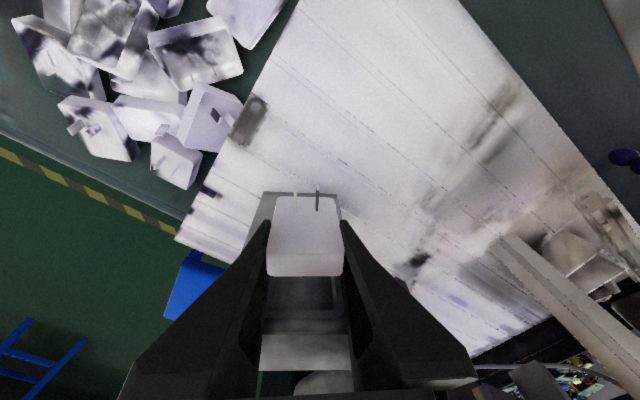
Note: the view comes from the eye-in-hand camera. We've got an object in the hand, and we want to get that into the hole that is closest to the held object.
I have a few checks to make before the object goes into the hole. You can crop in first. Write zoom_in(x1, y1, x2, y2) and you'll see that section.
zoom_in(190, 100, 400, 310)
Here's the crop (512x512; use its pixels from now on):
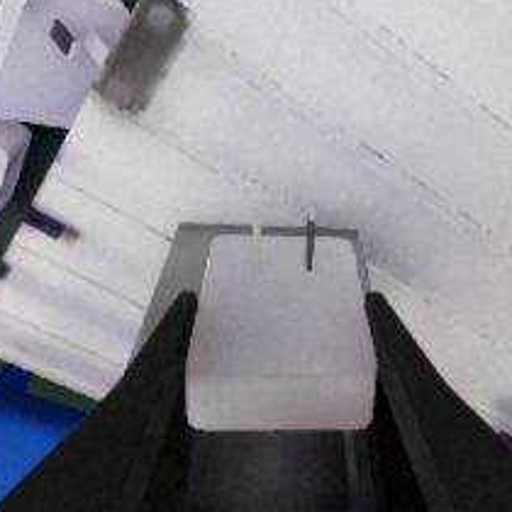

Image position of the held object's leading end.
(281, 342)

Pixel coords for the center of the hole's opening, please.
(268, 407)

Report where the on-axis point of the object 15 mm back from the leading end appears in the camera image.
(282, 291)

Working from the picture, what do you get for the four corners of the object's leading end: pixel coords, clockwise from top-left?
(213, 277), (348, 280), (374, 431), (184, 432)

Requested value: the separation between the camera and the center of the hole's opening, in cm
14.9 cm

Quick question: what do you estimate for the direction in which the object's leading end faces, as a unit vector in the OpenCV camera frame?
[-0.06, 0.86, 0.51]

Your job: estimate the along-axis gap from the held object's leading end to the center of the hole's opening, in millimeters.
20

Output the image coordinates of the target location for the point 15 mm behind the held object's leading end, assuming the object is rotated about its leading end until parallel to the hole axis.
(283, 291)

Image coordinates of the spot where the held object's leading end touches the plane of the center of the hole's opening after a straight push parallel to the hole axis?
(278, 401)

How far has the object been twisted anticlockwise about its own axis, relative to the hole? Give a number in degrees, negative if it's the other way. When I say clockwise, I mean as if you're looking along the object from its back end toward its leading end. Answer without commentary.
+1

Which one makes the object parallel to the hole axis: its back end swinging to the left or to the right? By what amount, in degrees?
1° right

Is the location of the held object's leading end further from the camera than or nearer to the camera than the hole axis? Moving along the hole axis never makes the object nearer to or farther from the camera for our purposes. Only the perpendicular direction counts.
Further
